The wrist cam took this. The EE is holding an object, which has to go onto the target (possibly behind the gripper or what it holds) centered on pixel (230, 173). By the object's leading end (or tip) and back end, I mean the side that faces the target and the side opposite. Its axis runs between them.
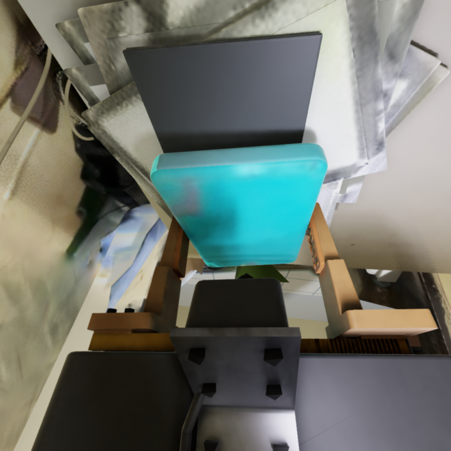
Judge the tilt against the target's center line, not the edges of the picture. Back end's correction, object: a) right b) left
b

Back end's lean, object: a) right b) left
a

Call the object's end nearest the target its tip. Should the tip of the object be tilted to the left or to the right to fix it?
The tip should be tilted to the right.

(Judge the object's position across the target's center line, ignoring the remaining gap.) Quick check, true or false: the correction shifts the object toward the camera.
True

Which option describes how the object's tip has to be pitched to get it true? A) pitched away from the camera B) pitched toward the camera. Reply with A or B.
A

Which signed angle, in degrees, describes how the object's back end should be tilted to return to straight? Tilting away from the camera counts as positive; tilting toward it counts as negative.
-3°

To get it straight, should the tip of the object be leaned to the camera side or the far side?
Lean it 3° to the far side.

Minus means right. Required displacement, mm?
11.2 mm

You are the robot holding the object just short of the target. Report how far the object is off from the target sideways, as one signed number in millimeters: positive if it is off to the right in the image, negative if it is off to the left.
+11.2 mm

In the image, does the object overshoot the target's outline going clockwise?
No.
